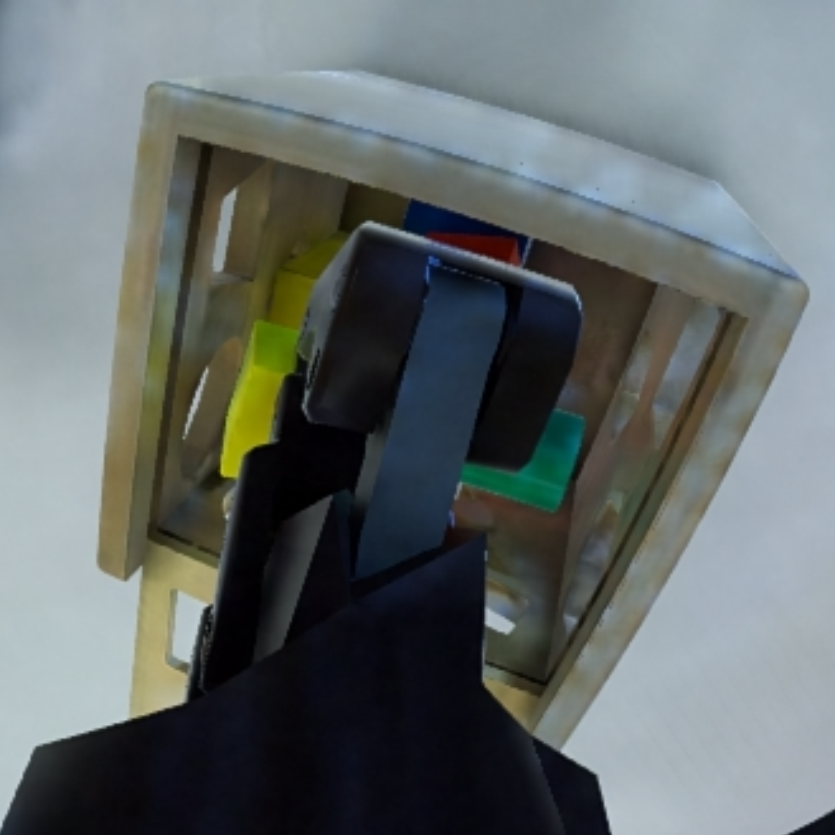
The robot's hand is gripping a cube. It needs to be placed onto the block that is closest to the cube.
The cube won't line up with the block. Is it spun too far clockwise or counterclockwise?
It's spun 6° too far clockwise.
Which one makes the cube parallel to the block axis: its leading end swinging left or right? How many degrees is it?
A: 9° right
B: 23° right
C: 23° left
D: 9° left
B
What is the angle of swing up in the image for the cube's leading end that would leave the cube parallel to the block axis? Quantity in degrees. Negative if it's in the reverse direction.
-1
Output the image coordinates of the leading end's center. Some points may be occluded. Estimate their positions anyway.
(295, 384)
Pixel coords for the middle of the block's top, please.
(310, 322)
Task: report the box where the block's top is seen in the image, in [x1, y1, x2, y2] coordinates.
[262, 266, 363, 376]
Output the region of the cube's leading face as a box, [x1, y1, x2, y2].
[225, 318, 366, 445]
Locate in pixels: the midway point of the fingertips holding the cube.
(319, 411)
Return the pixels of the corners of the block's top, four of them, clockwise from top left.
(277, 266), (363, 294), (343, 376), (262, 347)
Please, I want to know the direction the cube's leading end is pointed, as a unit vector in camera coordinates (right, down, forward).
[-0.04, -0.46, 0.89]
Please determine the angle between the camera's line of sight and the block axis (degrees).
28°
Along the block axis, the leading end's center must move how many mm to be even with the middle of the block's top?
47 mm
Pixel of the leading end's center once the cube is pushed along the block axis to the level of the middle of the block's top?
(350, 328)
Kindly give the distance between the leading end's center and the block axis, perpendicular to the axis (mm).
13 mm
